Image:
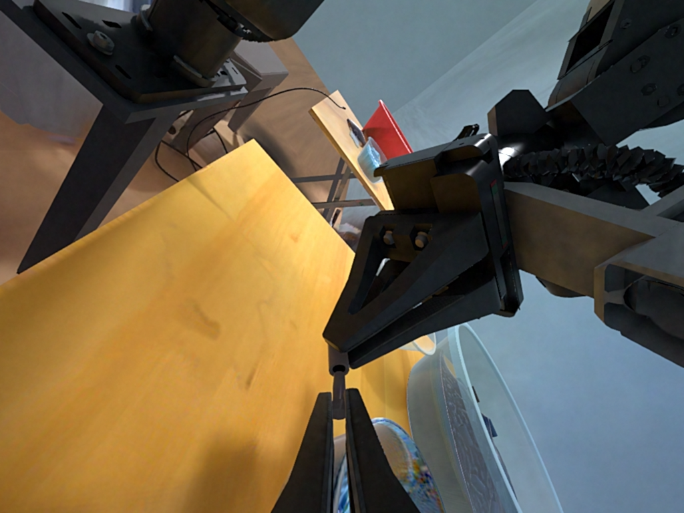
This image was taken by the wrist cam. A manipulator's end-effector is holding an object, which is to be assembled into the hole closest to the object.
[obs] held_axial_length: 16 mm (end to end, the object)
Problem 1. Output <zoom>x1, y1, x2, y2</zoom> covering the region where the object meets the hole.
<zoom>280, 330, 380, 430</zoom>
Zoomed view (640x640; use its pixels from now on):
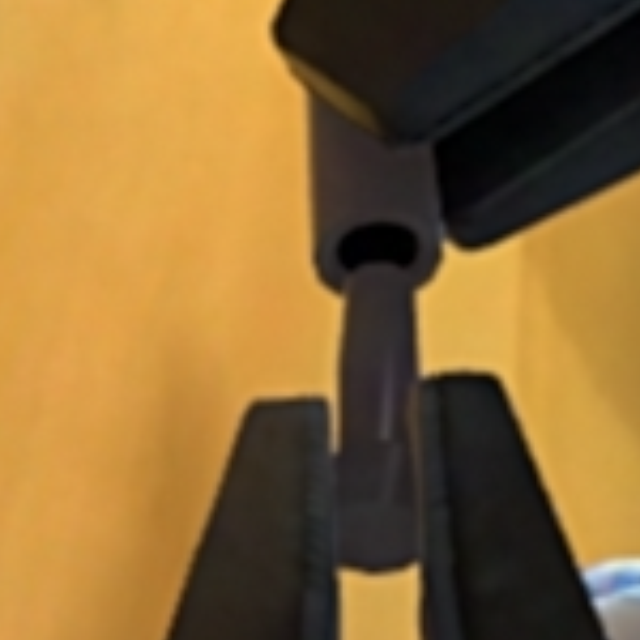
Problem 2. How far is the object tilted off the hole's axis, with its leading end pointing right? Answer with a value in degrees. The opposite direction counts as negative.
+4
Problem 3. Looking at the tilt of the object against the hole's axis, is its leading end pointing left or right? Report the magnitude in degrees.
Right, 4 deg
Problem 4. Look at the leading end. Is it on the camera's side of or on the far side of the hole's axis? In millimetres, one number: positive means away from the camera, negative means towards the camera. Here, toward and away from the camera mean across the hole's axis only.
+1.5
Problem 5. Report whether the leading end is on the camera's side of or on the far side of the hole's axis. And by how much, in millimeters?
Far side, 1.5 mm
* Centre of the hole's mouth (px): (378, 257)
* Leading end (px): (380, 288)
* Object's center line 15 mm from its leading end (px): (375, 521)
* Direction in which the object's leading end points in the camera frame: [0.01, -0.44, 0.90]
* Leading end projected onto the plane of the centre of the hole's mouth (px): (379, 274)
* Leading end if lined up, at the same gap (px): (379, 270)
